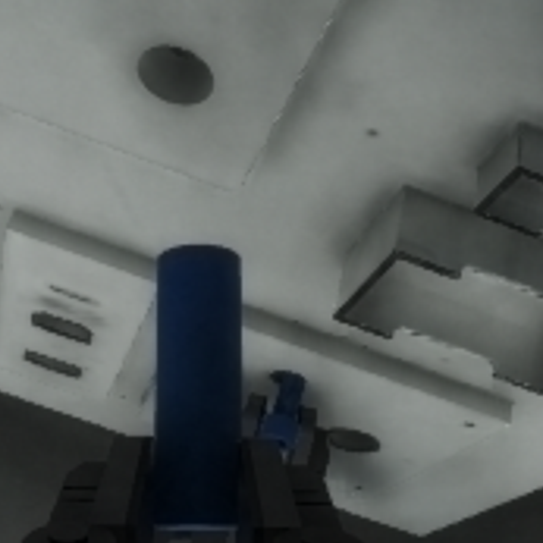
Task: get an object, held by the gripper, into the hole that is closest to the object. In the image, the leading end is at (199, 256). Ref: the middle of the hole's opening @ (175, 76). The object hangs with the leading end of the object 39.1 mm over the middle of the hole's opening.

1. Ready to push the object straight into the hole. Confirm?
No. Tilt the object's back end 16 degrees left and 11 degrees towards the camera, pivoting on its leading end. Move the object 16.2 mm left and 1.9 mm towards the camera. Then guide it straight in.
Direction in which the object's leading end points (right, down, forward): [0.01, -0.96, 0.28]
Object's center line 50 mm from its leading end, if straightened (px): (122, 505)
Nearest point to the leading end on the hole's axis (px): (120, 224)
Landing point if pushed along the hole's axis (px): (245, 107)
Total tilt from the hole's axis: 20 degrees
